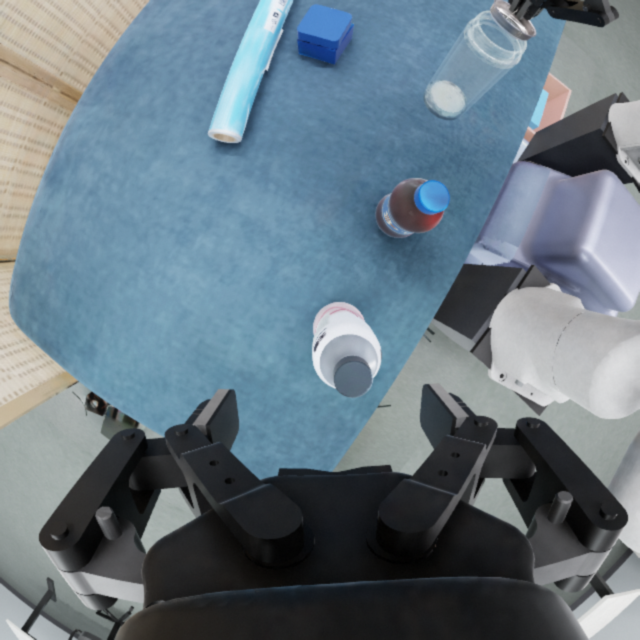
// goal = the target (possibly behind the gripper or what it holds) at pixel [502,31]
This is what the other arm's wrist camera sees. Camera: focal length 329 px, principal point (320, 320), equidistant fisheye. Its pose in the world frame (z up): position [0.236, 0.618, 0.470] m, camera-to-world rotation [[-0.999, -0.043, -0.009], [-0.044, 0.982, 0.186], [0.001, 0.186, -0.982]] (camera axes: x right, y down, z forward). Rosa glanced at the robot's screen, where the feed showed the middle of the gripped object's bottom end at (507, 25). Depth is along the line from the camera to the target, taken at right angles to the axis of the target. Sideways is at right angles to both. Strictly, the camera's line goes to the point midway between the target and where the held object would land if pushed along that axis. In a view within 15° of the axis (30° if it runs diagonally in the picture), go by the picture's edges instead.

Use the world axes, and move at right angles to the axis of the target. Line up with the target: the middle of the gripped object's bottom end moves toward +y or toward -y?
+y

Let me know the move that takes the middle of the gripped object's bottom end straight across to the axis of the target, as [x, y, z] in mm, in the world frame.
[1.3, 2.4, 0.0]

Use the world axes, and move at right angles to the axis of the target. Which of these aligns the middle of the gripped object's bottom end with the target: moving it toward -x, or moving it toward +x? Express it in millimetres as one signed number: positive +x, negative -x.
1.3

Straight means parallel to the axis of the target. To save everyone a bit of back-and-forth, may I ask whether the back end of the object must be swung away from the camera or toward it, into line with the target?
Toward

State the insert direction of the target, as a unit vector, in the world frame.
[0.00, 0.00, -1.00]

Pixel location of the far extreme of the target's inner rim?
(511, 21)

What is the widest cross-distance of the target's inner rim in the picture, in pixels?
52

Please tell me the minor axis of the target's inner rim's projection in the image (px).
27

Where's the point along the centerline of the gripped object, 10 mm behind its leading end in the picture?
(513, 19)

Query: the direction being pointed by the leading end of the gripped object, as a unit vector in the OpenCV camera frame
[-0.19, 0.00, 0.98]

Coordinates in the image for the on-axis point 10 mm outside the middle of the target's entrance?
(507, 26)

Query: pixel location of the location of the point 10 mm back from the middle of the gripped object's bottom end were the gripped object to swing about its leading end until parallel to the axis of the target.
(512, 20)

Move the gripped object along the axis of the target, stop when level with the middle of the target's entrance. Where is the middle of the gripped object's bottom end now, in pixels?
(503, 29)
